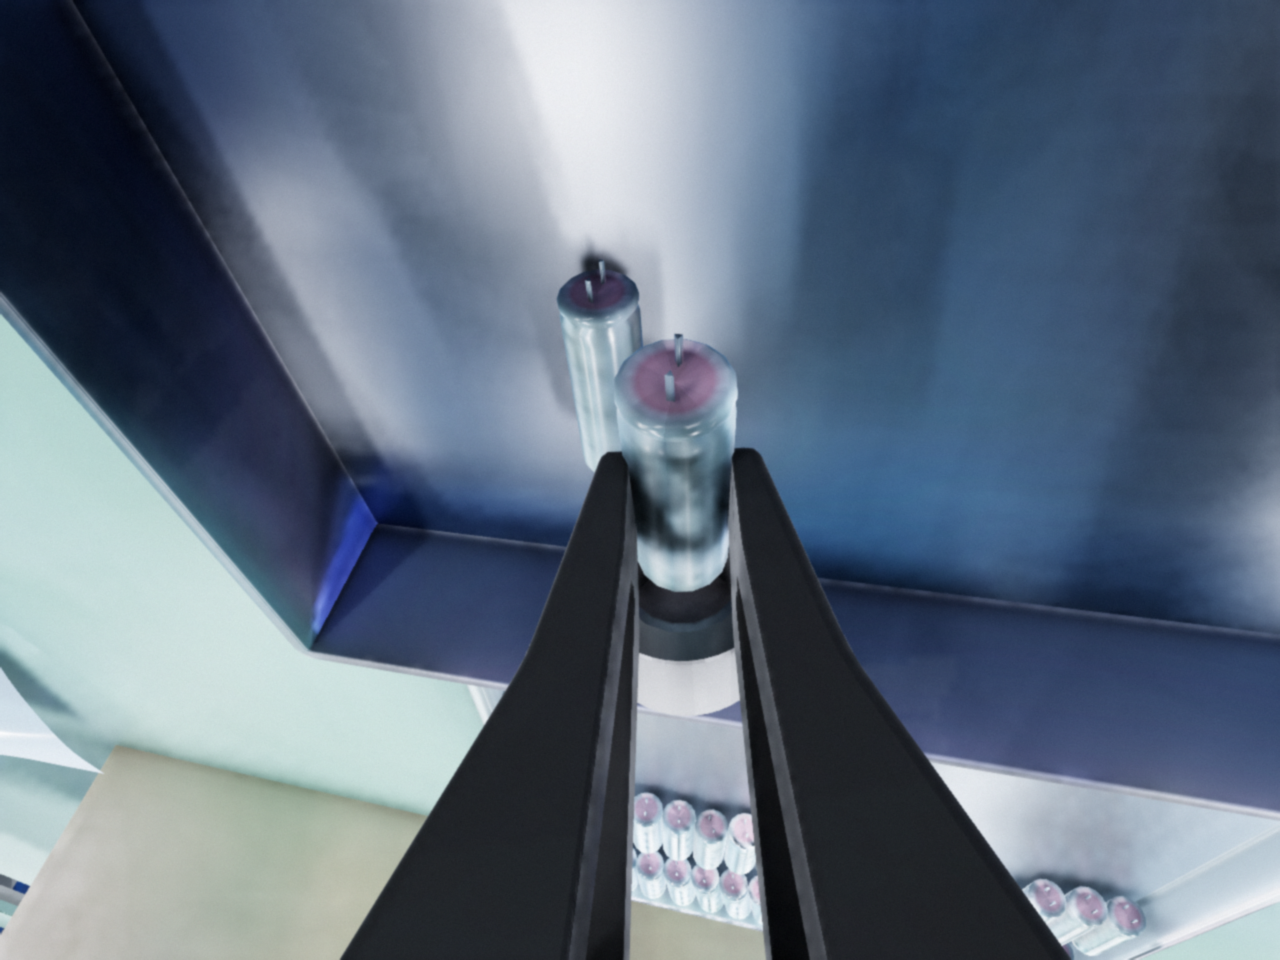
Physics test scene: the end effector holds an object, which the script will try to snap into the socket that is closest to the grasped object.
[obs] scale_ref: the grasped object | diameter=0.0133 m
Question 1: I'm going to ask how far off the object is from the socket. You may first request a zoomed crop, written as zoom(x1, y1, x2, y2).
zoom(450, 190, 980, 720)
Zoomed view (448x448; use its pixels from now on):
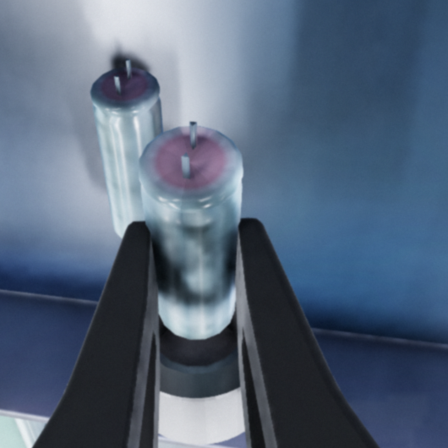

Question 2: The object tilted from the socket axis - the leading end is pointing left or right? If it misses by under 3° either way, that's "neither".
neither

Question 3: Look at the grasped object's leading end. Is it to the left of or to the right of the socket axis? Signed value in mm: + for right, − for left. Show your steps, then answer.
Leading end at [196, 306], socket at [196, 325]
Gap along the axis ≈ 2.6 mm
Pushed straight in, it lands at [196, 315]
Its miss has a component of 1.4 px right
Scale that way ≈ 5.62 px/mm
Offset = 1.4 / 5.62 = 0.2 mm
So: 0.2

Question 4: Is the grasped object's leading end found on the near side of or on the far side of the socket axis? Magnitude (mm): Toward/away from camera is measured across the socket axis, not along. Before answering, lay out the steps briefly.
Leading end at [196, 306], socket at [196, 325]
Gap along the axis ≈ 2.6 mm
Pushed straight in, it lands at [196, 315]
Its miss has a component of 10.1 px to the far side
Scale that way ≈ 4.7 px/mm
Offset = 10.1 / 4.7 = 2.1 mm
So: 2.1 mm to the far side

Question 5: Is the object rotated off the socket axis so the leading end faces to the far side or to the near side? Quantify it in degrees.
7° to the far side

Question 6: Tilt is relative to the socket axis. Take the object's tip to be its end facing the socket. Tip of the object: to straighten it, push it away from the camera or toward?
Toward

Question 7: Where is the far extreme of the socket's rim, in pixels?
[193, 287]

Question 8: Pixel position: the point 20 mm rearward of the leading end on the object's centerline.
[193, 246]

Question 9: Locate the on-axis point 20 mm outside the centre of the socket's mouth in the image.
[190, 254]

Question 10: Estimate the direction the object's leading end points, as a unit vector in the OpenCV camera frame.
[0.06, 0.54, 0.84]

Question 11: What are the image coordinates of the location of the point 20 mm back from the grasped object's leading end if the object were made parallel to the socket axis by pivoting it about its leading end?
[191, 233]
